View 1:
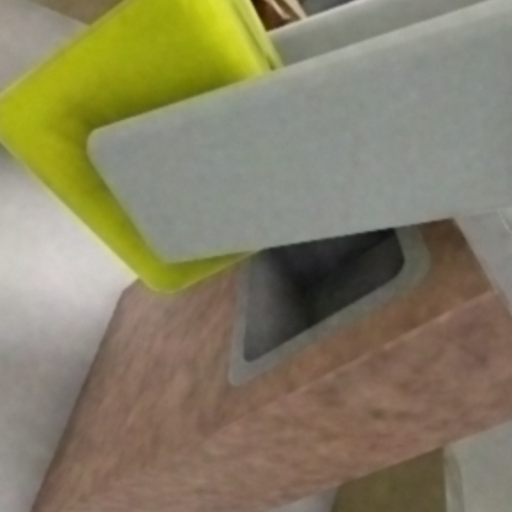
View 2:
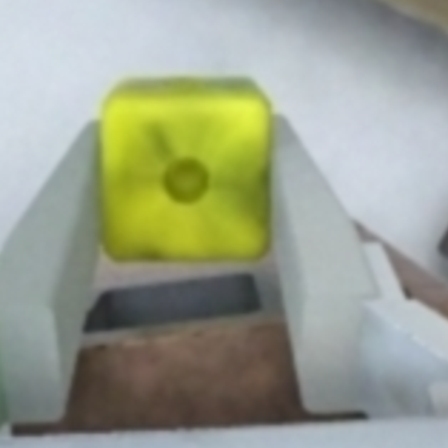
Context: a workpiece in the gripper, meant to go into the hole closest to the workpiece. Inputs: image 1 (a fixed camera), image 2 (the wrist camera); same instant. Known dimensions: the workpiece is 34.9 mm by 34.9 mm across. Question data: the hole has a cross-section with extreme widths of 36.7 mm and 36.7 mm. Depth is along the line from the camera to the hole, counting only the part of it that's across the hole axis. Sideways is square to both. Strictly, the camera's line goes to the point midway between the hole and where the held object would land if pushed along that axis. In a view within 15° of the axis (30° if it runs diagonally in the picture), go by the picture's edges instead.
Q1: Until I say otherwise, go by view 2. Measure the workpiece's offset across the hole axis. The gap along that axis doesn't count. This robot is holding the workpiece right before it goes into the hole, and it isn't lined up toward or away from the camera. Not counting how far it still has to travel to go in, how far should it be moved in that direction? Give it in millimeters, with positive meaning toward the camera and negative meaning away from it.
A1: +3.9 mm

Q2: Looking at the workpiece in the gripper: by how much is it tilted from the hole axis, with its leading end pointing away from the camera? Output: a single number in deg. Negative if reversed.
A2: 11.3

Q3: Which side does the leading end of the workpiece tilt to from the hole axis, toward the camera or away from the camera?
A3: away

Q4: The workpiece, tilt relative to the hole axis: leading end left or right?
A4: left

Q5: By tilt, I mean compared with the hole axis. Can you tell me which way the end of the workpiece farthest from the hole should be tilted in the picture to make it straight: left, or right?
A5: Left

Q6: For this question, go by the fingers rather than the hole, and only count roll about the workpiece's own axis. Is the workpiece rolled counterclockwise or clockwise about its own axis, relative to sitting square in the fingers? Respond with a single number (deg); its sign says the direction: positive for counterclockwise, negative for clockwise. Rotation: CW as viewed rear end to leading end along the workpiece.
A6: 1.7

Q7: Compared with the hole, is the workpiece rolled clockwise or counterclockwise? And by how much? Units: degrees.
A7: 1.5° counterclockwise

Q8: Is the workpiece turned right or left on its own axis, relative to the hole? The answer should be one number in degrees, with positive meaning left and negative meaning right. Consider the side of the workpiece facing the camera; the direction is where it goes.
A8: -1.5

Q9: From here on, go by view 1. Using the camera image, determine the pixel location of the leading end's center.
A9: x=253, y=218

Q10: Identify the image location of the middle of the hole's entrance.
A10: x=310, y=256

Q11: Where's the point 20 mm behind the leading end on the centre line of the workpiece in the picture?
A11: x=186, y=123

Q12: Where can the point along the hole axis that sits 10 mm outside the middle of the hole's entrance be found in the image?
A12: x=277, y=226

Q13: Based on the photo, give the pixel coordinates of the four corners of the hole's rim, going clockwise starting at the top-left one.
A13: x=251, y=249, x=369, y=161, x=409, y=269, x=241, y=367

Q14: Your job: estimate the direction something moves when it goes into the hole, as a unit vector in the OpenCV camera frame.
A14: [0.61, 0.53, 0.59]

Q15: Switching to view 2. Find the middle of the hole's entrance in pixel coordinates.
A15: x=173, y=299

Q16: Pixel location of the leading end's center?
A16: x=185, y=236

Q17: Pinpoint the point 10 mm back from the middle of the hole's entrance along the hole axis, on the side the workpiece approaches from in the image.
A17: x=168, y=253

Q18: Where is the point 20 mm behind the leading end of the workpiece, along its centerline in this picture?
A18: x=186, y=149

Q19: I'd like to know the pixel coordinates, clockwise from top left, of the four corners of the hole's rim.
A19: x=102, y=290, x=251, y=272, x=263, y=311, x=75, y=334

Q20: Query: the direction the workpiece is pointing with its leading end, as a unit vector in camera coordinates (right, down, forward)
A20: [-0.01, 1.00, 0.08]

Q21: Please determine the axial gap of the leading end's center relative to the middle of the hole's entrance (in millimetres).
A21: 12.5

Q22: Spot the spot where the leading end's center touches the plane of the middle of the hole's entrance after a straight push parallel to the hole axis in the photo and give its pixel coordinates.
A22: x=192, y=293

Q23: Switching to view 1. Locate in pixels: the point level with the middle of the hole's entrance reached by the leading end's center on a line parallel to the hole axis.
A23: x=295, y=255

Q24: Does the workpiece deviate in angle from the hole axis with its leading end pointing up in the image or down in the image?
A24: down

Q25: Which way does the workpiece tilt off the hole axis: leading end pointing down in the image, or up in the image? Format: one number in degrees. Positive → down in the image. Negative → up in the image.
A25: 12.9
